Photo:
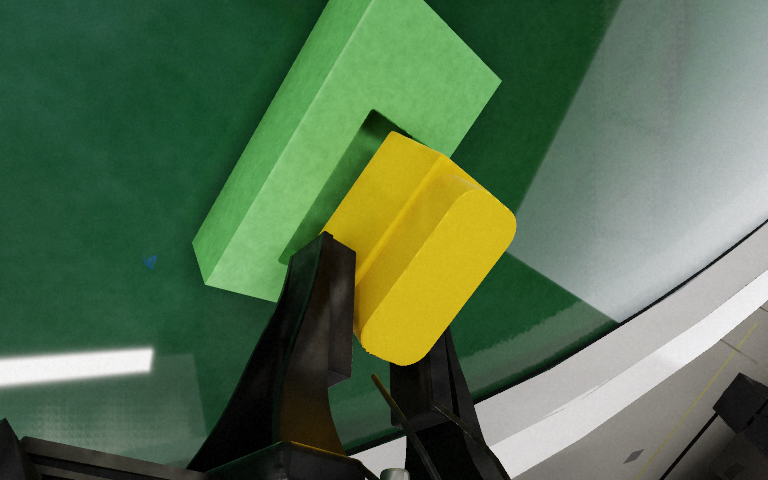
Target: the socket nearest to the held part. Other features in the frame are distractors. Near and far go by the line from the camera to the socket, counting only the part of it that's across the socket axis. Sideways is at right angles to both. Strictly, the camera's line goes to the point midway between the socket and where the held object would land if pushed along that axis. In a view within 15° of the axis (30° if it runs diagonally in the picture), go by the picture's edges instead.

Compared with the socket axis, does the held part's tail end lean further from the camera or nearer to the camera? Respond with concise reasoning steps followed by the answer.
Leading end at (373, 218)
50 mm back along its center line: (433, 276)
If it were straight, that would be at (444, 291)
The difference has a component of 16.9 px nearer to the camera
At about 2.01 px/mm, that's 16.9 / 2.01 = 8.4 mm
Its tail end leans asin(8.4 / 50) = 10° that way, so its leading end points further from the camera
Final answer: nearer

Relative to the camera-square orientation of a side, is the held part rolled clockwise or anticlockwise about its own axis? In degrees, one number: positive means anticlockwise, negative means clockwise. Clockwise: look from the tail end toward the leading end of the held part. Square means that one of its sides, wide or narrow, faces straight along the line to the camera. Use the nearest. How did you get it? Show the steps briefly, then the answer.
Across its leading end, its midline runs from (328, 281) to (420, 152)
Square to the camera, that would run from (318, 275) to (428, 160)
So it's rolled about 10° anticlockwise
Final answer: 10

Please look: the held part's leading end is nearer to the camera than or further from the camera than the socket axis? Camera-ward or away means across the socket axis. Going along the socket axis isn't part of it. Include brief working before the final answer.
Leading end at (373, 218), socket at (358, 205)
Gap along the axis ≈ 4.4 mm
Pushed straight in, it lands at (368, 213)
Its miss has a component of 12.9 px further from the camera
Scale that way ≈ 1.97 px/mm
Offset = 12.9 / 1.97 = 6.5 mm
Final answer: further

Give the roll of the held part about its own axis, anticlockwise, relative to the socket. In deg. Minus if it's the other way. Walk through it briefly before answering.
Across its leading end, its midline runs from (328, 281) to (420, 152)
Matched to the socket, that would run from (333, 284) to (415, 148)
So it's rolled about 5° clockwise
Final answer: -5

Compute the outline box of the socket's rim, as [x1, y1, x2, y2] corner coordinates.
[276, 107, 435, 284]

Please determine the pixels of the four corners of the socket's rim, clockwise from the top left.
(372, 107), (435, 151), (346, 284), (276, 261)

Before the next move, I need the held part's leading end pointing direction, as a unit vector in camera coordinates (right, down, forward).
[-0.39, -0.39, 0.83]

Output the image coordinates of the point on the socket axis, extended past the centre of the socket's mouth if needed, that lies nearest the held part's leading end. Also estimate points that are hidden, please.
(363, 210)
